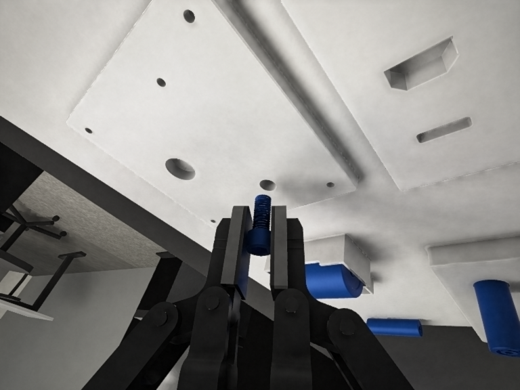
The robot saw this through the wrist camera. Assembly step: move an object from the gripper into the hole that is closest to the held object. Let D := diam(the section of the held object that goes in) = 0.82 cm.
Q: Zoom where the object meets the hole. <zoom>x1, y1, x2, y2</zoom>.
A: <zoom>210, 150, 310, 250</zoom>
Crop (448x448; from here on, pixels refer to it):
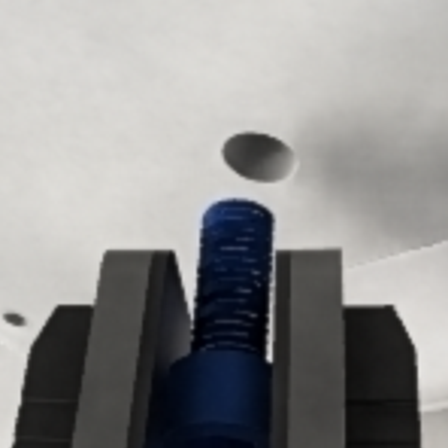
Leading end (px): (238, 217)
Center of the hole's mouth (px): (259, 158)
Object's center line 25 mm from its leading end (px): (223, 419)
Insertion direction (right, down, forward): [0.22, -0.78, 0.59]
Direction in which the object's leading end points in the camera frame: [0.07, -0.81, 0.59]
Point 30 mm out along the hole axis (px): (200, 376)
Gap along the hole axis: 10.2 mm
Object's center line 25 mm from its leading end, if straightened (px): (184, 412)
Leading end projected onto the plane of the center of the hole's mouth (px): (257, 148)
